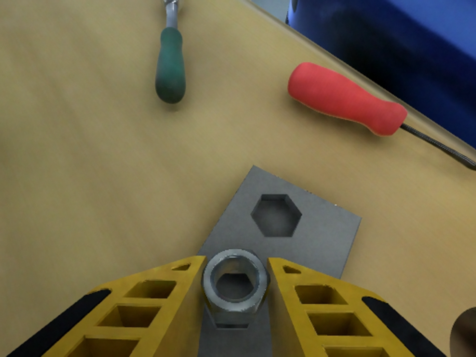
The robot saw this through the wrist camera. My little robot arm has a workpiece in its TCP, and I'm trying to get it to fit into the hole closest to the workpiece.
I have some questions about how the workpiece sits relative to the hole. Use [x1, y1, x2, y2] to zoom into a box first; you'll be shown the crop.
[180, 240, 290, 350]
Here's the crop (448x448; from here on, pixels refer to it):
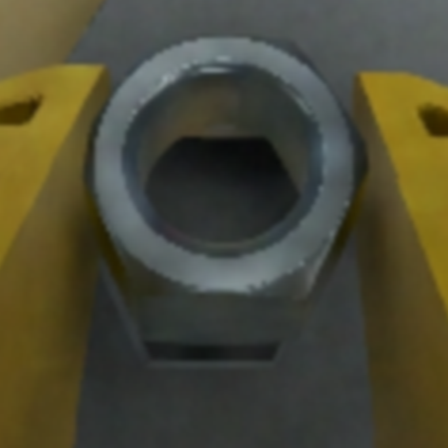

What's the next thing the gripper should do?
Tilt the workpiece's back end 20° down in the image, pivoting on its leading end. Shift the workpiece 2 mm left and 2 mm down in the image. Then push it straight in.
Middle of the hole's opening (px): [210, 241]
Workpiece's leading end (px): [222, 210]
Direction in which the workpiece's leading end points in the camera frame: [-0.02, 0.74, 0.67]
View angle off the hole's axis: 2°

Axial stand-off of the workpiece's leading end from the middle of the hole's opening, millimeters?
Hard to tell when looking along the axis: roughly 16 to 29 mm. A look from the side would help.
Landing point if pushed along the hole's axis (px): [225, 220]
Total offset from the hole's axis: 3 mm
